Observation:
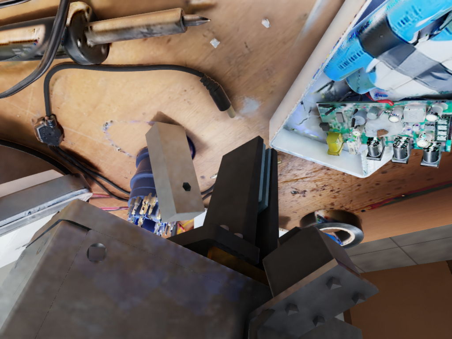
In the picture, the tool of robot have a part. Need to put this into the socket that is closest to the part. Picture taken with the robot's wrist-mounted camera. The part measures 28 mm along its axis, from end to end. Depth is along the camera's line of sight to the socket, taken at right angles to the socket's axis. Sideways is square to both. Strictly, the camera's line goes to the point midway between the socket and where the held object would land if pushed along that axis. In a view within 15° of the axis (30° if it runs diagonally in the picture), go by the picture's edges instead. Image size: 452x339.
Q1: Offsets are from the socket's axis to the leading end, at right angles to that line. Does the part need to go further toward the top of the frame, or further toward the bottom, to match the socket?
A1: Further toward the top

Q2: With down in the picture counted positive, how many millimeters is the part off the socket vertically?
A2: 4.7 mm

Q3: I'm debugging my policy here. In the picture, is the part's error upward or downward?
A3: Downward

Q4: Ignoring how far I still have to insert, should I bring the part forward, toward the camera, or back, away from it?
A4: I should bring it forward.
